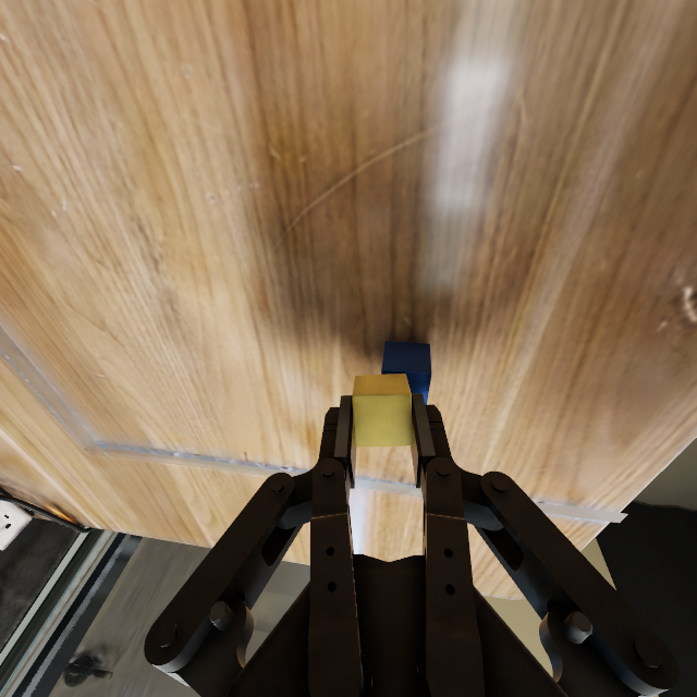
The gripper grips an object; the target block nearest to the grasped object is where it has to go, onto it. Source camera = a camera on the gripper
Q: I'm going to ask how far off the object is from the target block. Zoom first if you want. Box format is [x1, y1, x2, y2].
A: [300, 310, 470, 480]
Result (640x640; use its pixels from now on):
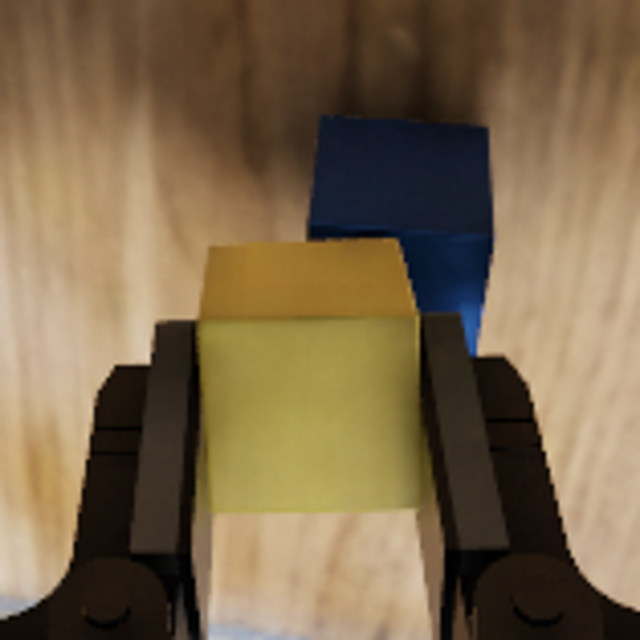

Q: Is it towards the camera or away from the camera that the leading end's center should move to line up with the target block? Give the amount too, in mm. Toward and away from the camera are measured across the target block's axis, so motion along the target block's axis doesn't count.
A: Towards, 1 mm

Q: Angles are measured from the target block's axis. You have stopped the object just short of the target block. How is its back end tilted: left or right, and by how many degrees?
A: Right, 5°

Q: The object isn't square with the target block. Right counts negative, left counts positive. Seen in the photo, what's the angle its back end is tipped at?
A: -5°

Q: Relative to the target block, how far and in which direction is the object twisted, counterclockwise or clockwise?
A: It's twisted 5° counterclockwise.

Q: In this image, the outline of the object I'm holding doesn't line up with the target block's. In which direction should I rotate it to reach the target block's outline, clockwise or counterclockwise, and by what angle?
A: Clockwise, 5°.

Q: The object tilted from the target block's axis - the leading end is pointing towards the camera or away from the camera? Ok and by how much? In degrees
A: Away, 23°

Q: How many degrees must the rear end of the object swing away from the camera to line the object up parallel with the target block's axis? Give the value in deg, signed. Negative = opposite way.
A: 23

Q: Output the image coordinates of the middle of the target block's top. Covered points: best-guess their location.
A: [393, 298]

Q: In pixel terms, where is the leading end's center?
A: [305, 328]

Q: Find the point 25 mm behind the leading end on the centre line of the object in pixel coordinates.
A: [310, 415]

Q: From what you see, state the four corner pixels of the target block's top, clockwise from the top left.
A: [305, 223], [497, 238], [475, 367], [300, 351]

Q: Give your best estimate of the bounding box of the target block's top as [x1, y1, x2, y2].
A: [300, 223, 497, 367]

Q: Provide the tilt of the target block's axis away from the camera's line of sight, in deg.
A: 45°

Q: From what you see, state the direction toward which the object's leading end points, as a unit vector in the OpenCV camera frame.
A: [0.07, -0.27, 0.96]

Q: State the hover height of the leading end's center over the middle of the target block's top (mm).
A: 7 mm

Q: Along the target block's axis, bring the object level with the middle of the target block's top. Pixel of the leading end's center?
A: [309, 294]

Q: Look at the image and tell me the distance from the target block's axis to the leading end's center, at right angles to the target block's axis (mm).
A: 12 mm
